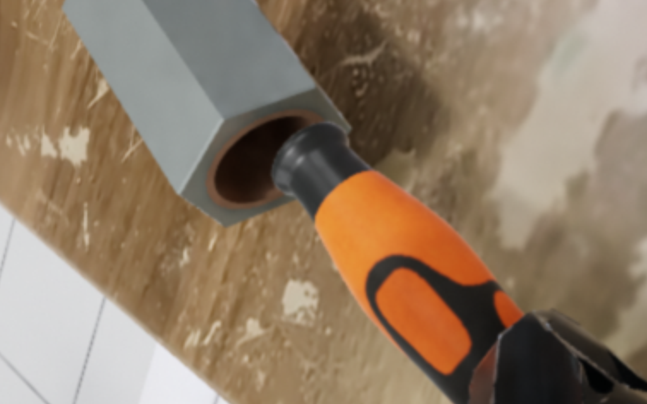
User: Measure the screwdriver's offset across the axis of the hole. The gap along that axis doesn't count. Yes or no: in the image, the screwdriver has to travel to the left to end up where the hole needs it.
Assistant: Yes
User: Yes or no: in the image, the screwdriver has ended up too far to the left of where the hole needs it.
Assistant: No
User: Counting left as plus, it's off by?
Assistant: -6.3 mm
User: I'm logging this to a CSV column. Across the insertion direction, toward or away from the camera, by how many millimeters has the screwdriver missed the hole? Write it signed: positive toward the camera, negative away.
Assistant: 7.0
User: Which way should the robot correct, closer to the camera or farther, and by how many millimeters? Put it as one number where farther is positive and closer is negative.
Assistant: +7.0 mm
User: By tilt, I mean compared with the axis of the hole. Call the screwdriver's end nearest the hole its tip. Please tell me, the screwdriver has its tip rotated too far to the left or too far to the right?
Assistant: Too far to the left.
